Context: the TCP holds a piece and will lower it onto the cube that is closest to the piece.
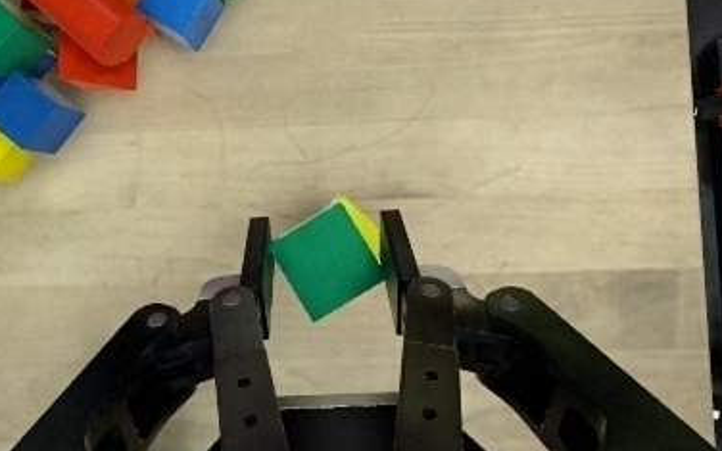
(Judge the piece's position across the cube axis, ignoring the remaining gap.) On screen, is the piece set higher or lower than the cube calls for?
lower

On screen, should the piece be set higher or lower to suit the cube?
higher

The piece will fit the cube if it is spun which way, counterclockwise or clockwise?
counterclockwise

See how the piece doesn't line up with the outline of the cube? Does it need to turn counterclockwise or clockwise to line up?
counterclockwise

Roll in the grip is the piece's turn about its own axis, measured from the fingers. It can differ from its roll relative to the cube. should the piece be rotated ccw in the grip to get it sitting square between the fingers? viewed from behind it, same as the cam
no
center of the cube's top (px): (346, 243)
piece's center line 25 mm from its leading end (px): (327, 260)
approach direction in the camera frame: [0.04, 0.04, 1.00]
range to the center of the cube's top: 19.9 cm
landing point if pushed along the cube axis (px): (325, 247)
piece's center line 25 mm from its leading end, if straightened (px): (327, 260)
